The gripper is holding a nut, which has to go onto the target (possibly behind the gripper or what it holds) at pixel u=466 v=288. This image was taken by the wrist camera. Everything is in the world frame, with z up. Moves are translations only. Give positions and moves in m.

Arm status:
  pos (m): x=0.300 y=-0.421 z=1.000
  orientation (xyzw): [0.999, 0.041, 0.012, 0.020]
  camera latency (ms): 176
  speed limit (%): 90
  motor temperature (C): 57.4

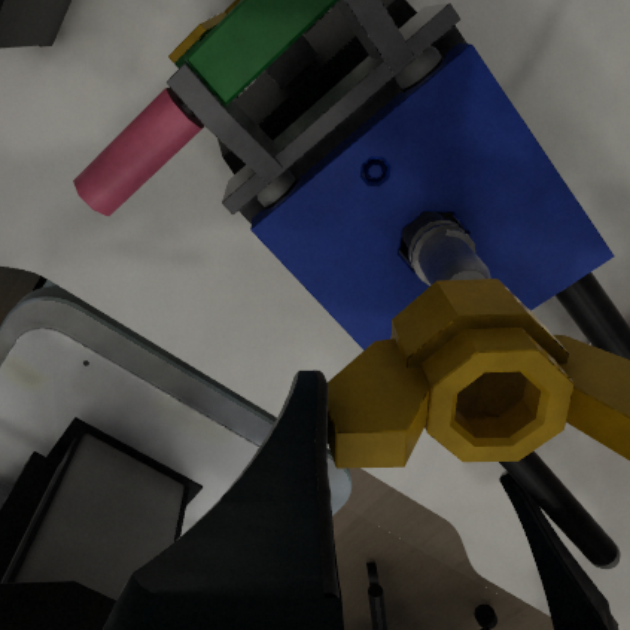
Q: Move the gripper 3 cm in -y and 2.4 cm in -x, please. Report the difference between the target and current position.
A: x=-0.024 y=-0.030 z=0.000

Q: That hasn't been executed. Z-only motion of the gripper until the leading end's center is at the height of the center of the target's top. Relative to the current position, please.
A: x=0.000 y=0.000 z=-0.023
